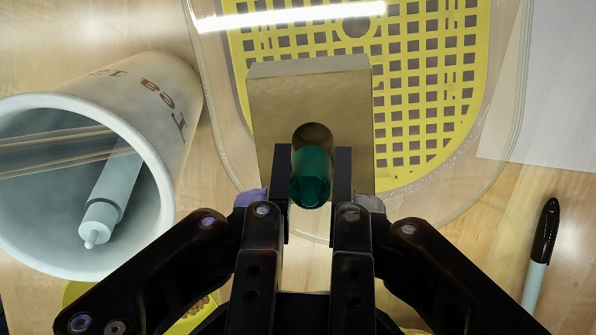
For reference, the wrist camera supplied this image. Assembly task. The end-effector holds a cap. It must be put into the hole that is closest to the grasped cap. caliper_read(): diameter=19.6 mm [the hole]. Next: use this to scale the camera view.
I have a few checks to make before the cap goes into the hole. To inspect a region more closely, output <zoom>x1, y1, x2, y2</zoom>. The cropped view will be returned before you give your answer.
<zoom>240, 100, 370, 230</zoom>
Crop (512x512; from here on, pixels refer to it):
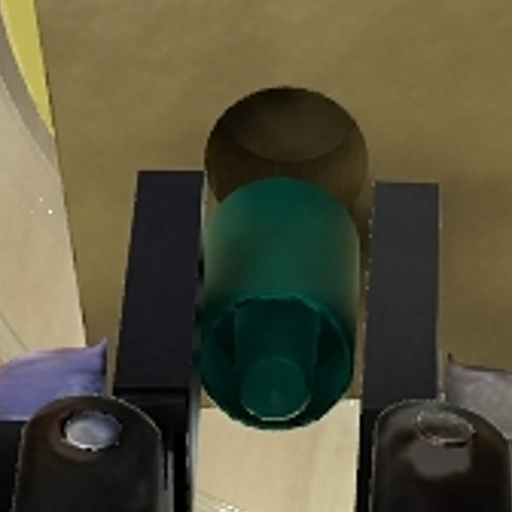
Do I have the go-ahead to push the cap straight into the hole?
Not yet. Swing the cap's tail end 5° to the far side, pivoting on its leading end. Move the cap 8.4 mm to the near side. Then push it straight in.
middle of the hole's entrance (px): (286, 162)
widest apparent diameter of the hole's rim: 164 px
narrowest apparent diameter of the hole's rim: 148 px
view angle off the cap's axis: 23°
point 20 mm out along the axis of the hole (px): (282, 238)
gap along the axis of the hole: 6.9 mm
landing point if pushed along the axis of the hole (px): (282, 224)
